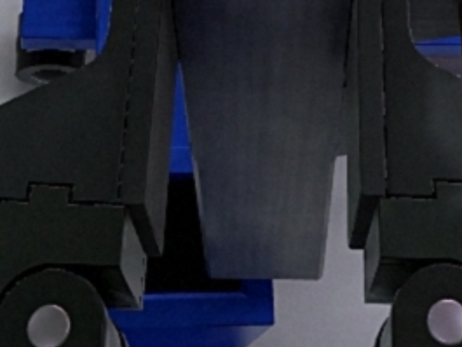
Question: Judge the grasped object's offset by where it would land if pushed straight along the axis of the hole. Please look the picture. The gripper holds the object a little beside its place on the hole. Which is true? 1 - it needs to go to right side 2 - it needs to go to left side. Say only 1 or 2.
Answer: 2

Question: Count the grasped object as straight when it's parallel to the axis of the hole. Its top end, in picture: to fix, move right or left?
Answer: right

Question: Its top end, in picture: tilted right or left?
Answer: left

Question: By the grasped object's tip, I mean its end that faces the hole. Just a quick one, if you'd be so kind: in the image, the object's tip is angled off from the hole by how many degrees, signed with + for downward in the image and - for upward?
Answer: +9°

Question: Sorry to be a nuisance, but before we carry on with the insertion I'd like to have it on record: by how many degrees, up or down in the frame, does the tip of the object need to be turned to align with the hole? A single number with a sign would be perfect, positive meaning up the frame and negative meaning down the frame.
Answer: +9°

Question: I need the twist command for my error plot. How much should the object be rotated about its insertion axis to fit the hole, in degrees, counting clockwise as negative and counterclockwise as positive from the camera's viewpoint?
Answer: 4°
